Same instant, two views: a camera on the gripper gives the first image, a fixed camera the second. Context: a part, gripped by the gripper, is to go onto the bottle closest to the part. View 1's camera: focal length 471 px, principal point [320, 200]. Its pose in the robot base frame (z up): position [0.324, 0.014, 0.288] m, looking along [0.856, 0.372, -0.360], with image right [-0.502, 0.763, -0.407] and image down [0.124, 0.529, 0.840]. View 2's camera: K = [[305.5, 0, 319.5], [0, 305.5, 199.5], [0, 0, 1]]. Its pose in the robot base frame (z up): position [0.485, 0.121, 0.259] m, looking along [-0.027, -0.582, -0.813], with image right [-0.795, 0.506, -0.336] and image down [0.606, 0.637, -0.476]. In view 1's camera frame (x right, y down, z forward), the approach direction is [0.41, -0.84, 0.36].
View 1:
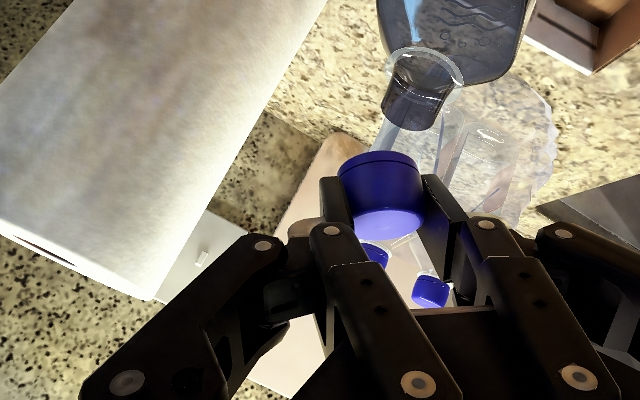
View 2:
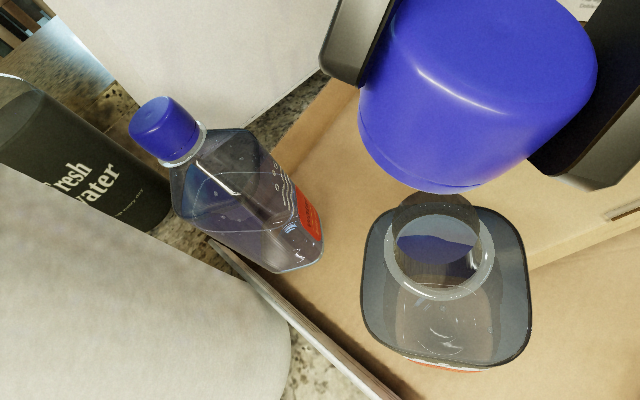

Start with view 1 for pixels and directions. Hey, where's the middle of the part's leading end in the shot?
[376, 171]
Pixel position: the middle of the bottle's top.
[407, 113]
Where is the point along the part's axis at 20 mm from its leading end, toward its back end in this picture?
[382, 221]
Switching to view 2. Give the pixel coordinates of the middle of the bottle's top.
[433, 223]
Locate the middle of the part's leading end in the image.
[428, 129]
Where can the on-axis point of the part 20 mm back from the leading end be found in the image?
[492, 39]
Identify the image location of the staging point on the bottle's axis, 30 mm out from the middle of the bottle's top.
[428, 159]
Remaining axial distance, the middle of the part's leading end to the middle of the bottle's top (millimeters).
32.0 mm
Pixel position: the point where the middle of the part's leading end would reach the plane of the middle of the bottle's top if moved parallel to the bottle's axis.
[434, 204]
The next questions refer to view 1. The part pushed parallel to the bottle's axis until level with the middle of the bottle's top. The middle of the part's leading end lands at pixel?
[406, 103]
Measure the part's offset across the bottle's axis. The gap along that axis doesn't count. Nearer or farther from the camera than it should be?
nearer
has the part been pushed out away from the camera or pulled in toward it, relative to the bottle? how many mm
pulled in toward the camera, 5.7 mm
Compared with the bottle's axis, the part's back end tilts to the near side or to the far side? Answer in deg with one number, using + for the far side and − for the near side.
-7
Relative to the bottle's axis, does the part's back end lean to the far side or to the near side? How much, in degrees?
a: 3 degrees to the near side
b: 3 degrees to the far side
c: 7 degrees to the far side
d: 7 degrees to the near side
d
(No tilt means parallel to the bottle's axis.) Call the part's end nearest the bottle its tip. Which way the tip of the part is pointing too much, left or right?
It points too much to the left.
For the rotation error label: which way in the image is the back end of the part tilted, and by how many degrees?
Right, 26°
